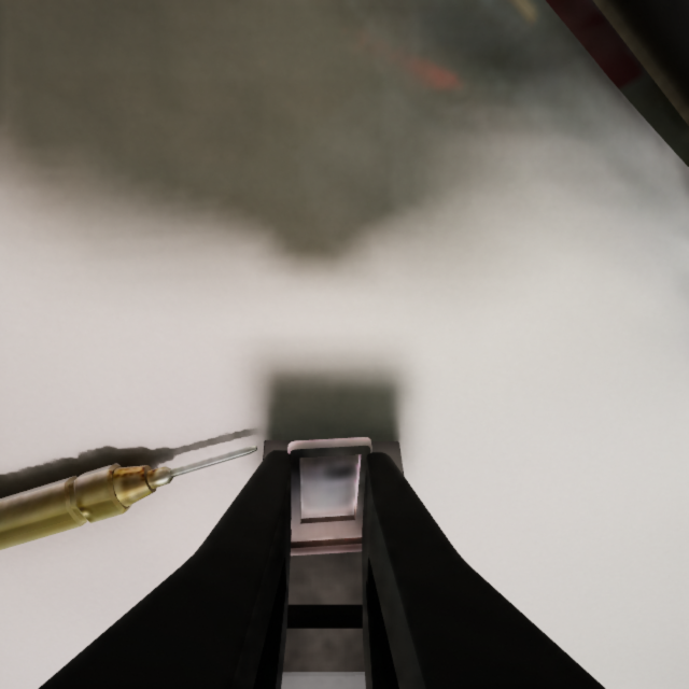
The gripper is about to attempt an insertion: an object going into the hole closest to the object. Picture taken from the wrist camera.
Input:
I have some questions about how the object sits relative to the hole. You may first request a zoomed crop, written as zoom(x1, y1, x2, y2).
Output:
zoom(100, 309, 480, 689)
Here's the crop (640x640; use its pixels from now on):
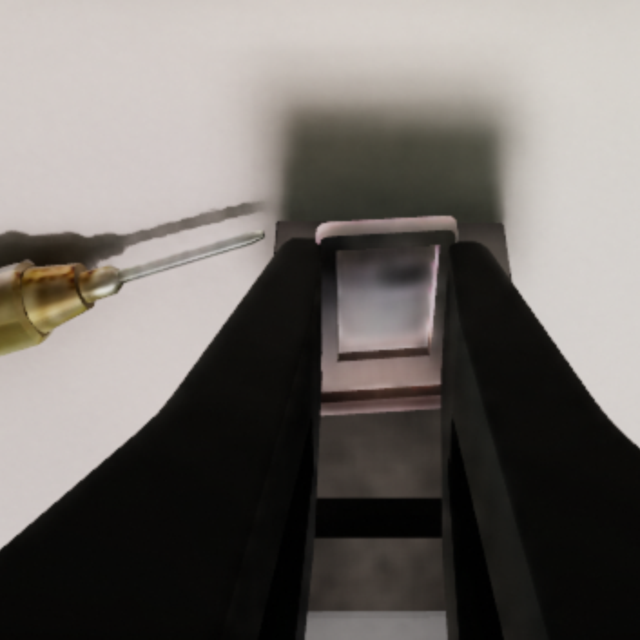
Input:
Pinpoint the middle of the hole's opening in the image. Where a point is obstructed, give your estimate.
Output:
[397, 517]
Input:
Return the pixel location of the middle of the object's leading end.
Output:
[381, 402]
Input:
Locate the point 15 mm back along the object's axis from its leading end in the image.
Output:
[375, 279]
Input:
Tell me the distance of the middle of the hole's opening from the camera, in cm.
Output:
14.3 cm
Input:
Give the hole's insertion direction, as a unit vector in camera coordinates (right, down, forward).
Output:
[-0.04, 0.85, 0.53]
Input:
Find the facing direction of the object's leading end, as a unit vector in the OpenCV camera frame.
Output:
[0.02, 0.83, 0.55]
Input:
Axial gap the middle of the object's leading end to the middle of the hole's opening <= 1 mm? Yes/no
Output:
no
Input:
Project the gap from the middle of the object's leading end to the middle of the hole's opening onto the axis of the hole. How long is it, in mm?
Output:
19.0 mm
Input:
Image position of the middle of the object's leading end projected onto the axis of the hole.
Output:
[403, 379]
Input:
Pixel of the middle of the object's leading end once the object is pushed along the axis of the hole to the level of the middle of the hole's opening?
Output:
[376, 541]
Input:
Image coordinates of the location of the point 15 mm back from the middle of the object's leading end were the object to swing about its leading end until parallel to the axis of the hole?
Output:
[386, 276]
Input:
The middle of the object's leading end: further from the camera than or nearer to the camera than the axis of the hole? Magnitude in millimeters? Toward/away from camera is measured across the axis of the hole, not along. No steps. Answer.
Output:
3.0 mm nearer
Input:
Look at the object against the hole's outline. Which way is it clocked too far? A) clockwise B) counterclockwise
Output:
B
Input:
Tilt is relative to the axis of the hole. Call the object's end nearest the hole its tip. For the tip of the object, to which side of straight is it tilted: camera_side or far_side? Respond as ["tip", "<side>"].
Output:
["tip", "far_side"]
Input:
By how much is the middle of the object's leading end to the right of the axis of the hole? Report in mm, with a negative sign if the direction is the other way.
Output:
-2.0
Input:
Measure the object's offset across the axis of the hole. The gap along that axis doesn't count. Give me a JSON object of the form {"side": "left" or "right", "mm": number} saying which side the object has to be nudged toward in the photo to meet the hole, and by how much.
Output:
{"side": "right", "mm": 2.0}
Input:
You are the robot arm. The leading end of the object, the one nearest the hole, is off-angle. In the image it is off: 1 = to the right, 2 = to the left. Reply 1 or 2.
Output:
1
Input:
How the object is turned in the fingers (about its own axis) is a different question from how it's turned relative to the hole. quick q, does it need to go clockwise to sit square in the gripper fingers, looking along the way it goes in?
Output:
yes
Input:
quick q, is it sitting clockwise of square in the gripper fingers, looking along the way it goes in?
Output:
no
